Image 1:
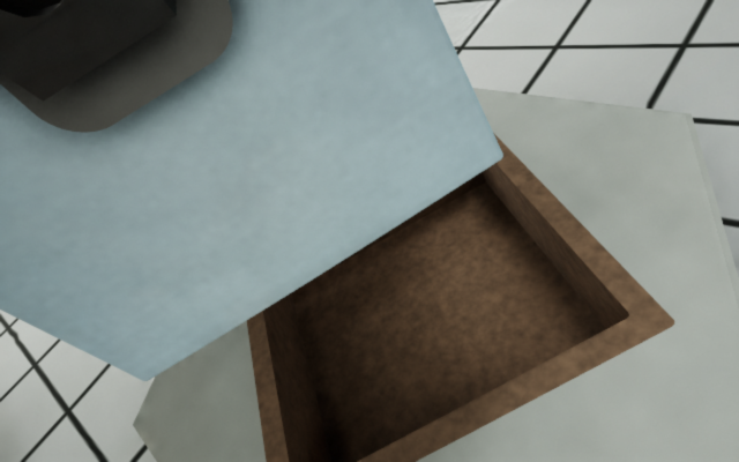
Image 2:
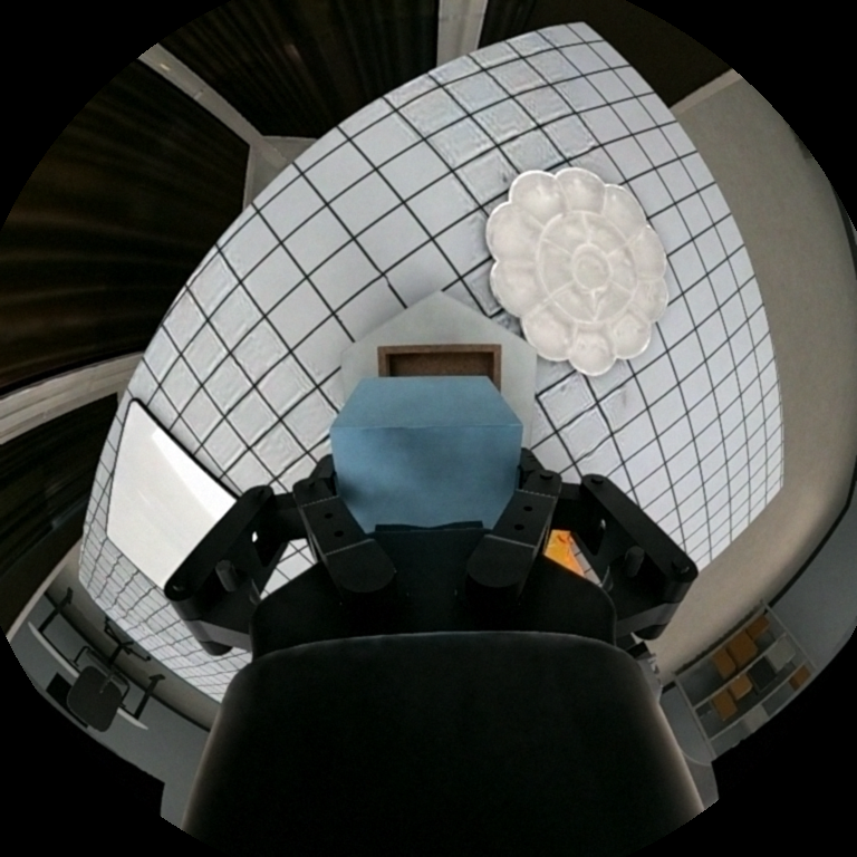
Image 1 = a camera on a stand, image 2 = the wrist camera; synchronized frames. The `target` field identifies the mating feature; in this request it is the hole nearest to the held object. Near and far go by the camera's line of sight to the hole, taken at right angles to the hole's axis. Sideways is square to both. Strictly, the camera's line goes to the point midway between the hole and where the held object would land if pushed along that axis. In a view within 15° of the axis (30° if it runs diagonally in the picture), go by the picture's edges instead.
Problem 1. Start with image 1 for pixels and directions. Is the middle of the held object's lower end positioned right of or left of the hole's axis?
Left

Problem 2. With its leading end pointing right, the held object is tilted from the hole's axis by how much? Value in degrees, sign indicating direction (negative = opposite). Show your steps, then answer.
Leading end at (284, 163)
20 mm back along its center line: (221, 93)
If it were straight, that would be at (228, 88)
The difference has a component of 7.9 px left
At about 5.33 px/mm, that's 7.9 / 5.33 = 1.5 mm
Its tail end leans asin(1.5 / 20) = 4° that way, so its leading end points right
Final answer: 4

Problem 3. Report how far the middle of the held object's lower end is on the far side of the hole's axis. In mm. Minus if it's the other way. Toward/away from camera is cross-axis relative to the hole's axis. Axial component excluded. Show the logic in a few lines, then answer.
Image 1: leading end at (284, 163), hole at (396, 276)
Image 2: leading end at (425, 433), hole at (440, 404)
Let g be the gap along the axis, d the offset away from image 1's camera, and s the offset to the right in image 1
s ≈ -5.8 mm
In image 1 it looks 33.3 mm out along the axis: 0.67 g + 0.74 d + 0.03 s = 33.3
In image 2 it looks -12.1 mm across the axis (right is positive): -1.0 d + 0.01 s = -12.1
Solving: g = 36.7 mm, d = 12.0 mm
Final answer: 12.0
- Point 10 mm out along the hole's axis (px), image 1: (379, 252)
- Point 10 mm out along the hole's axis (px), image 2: (441, 408)
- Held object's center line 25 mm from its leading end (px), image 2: (426, 453)
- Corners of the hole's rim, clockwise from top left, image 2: (384, 353), (494, 351), (491, 451), (390, 454)
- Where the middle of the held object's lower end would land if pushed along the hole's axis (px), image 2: (425, 415)
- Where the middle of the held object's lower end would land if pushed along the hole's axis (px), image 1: (357, 261)

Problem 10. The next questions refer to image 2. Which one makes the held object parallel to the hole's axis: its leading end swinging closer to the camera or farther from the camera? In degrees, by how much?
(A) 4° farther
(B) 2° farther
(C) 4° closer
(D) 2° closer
A

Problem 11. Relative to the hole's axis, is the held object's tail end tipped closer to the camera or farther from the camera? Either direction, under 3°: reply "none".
Farther
